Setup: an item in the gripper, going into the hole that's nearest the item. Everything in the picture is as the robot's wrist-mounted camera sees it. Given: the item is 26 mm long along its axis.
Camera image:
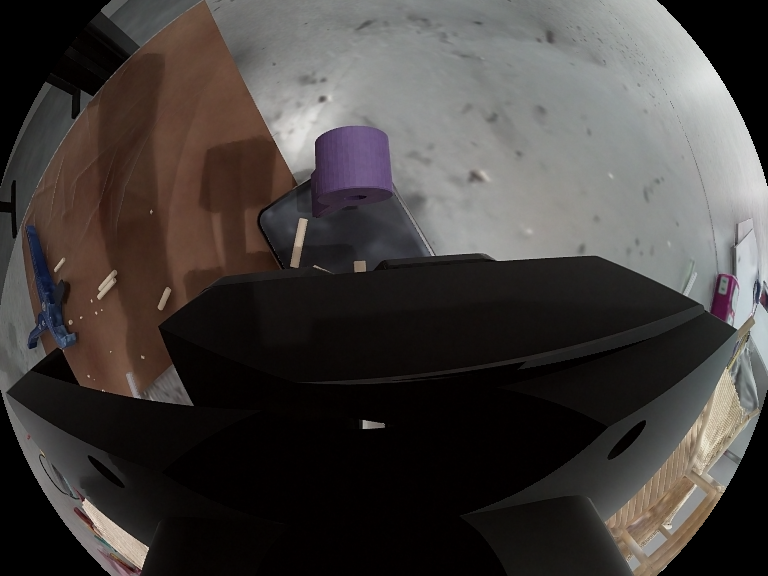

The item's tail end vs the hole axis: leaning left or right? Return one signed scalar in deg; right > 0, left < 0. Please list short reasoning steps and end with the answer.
Leading end at (359, 261)
10 mm back along its center line: (361, 285)
If it were straight, that would be at (361, 285)
The difference has a component of 0.1 px right
At about 2.43 px/mm, that's 0.1 / 2.43 = 0.0 mm
Its tail end leans asin(0.0 / 10) = 0° that way
=> 0
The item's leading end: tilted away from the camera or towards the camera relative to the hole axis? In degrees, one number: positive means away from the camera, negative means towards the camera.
0
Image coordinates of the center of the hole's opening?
(355, 197)
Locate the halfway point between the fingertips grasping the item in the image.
(362, 297)
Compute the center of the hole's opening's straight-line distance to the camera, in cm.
11.4 cm
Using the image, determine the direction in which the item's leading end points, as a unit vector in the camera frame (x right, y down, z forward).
[-0.08, -0.99, -0.10]
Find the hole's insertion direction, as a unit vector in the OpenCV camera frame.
[-0.08, -0.99, -0.10]
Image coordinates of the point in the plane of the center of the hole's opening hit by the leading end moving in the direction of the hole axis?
(354, 198)
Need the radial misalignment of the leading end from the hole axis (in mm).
1.6
